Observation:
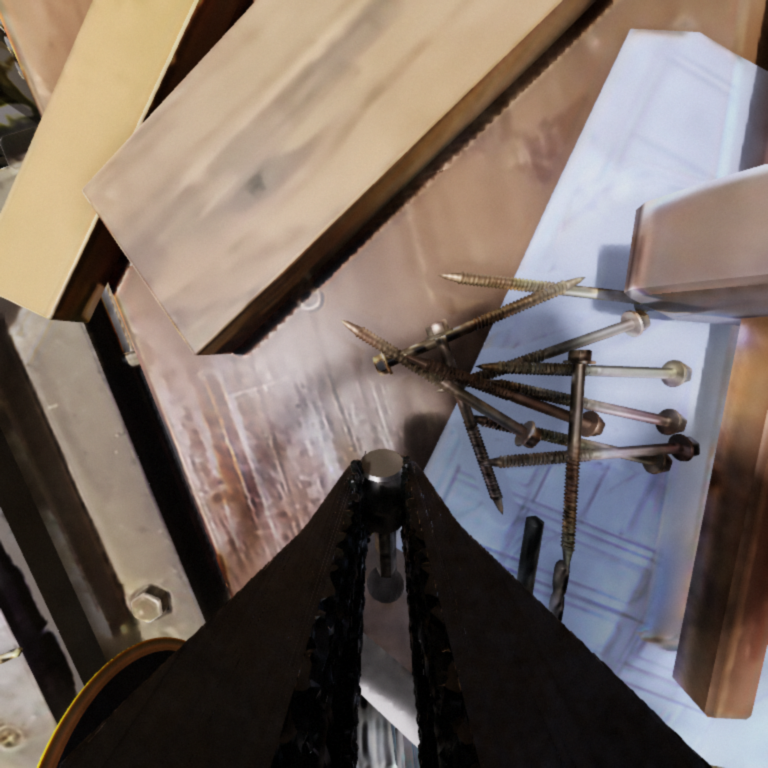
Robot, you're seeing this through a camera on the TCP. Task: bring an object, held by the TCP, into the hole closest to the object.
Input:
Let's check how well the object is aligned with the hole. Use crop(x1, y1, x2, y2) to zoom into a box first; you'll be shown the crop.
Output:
crop(270, 500, 470, 700)
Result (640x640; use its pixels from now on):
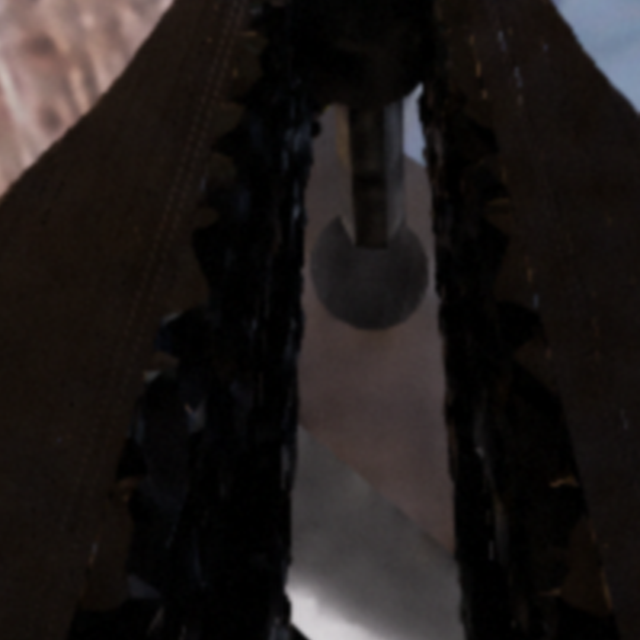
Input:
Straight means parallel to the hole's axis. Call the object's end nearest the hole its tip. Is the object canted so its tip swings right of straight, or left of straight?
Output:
Right
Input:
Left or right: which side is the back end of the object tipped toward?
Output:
Left
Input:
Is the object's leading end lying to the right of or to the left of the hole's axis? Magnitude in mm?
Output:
0 mm
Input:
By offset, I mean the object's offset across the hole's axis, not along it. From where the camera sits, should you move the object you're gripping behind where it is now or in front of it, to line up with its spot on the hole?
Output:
Behind
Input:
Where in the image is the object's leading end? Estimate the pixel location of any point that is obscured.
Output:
[373, 225]
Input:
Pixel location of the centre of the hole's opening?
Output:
[369, 267]
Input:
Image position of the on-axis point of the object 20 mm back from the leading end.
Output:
[368, 97]
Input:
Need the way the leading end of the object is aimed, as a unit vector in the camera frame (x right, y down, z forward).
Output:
[0.03, 0.87, 0.48]
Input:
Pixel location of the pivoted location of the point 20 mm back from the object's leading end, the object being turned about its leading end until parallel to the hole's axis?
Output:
[395, 99]
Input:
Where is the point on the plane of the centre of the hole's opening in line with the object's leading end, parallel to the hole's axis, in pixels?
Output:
[361, 297]
